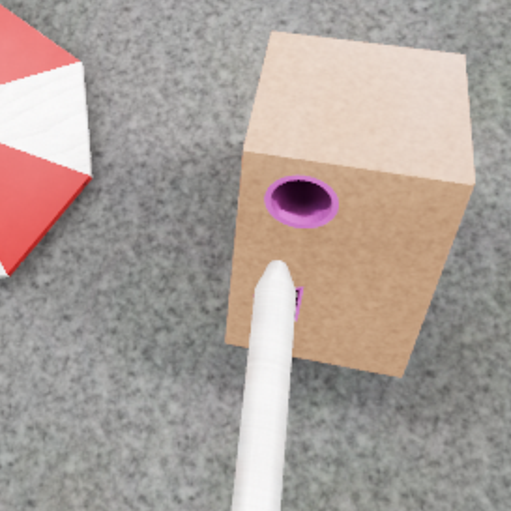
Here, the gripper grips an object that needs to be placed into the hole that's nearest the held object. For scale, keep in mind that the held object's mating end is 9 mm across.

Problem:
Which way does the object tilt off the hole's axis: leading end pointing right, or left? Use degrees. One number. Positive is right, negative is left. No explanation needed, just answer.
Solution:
-3

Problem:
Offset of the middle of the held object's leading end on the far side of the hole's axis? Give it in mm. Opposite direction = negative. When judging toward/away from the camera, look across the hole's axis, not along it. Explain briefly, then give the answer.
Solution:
Leading end at [278, 264], hole at [301, 202]
Gap along the axis ≈ 13.0 mm
Pushed straight in, it lands at [284, 223]
Its miss has a component of 23.5 px farther from the camera
Scale that way ≈ 3.02 px/mm
Offset = 23.5 / 3.02 = 7.8 mm
=> 7.8

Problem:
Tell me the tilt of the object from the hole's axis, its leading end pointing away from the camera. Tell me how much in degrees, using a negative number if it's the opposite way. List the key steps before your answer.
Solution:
If it were straight, the object would be seen about 49° from end-on
It's seen about 60° from end-on
Its rear end leans 60 - 49 = 11° farther from the camera, so its leading end points closer to the camera
=> -11

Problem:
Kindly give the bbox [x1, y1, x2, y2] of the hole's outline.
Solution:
[270, 179, 332, 224]

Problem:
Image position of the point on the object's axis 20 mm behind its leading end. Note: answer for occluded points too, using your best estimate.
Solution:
[270, 345]

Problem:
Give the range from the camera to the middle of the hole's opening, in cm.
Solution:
18.5 cm

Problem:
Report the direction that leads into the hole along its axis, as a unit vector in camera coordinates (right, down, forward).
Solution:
[0.24, -0.67, 0.71]

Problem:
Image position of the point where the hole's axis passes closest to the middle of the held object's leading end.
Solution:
[295, 243]

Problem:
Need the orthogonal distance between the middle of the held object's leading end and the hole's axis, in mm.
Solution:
8.3
